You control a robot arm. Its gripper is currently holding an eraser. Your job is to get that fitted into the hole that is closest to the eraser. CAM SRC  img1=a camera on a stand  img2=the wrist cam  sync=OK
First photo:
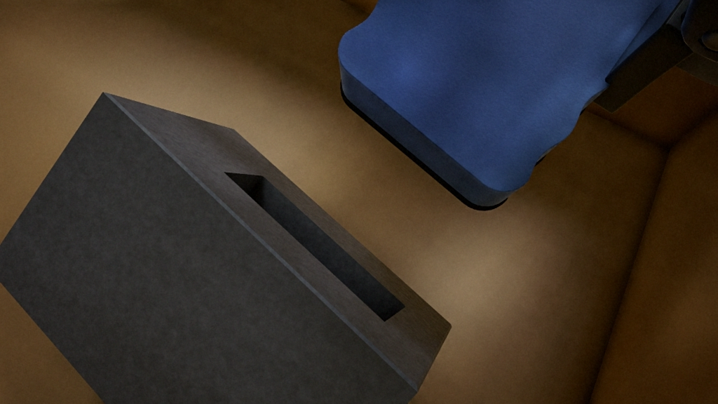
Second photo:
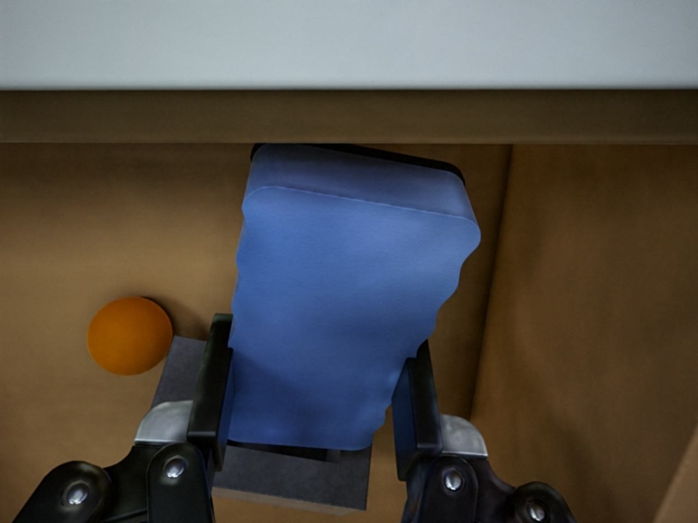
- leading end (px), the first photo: [408, 143]
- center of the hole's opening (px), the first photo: [317, 240]
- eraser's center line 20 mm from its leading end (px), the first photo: [463, 82]
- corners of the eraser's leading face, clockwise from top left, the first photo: [332, 62], [496, 199], [476, 215], [337, 98]
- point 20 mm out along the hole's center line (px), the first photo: [366, 179]
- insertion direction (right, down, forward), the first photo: [-0.62, 0.77, 0.17]
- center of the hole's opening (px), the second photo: [281, 426]
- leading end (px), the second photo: [297, 419]
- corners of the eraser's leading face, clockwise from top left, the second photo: [236, 387], [358, 398], [360, 452], [227, 442]
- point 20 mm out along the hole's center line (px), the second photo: [286, 416]
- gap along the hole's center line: 33.3 mm
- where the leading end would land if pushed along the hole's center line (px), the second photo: [287, 435]
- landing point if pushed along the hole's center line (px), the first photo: [321, 250]
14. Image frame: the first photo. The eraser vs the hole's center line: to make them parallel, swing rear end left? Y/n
yes
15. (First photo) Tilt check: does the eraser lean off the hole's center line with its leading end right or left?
left
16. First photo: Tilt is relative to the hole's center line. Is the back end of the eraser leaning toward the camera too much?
No
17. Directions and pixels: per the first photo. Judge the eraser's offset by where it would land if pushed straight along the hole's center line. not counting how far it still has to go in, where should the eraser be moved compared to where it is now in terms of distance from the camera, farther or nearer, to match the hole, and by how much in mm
farther, 4.0 mm
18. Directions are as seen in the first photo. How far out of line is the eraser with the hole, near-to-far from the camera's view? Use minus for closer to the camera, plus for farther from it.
-4.0 mm
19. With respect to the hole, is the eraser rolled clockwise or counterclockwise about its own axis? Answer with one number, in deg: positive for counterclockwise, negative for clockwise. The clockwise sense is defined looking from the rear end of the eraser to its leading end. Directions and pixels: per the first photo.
+5
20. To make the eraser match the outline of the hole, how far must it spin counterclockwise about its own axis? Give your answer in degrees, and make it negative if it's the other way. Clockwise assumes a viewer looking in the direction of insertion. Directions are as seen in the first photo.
-5
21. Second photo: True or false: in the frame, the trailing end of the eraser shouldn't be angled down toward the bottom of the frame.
False
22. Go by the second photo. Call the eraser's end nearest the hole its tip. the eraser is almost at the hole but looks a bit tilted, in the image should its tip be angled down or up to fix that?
its tip should be angled up.
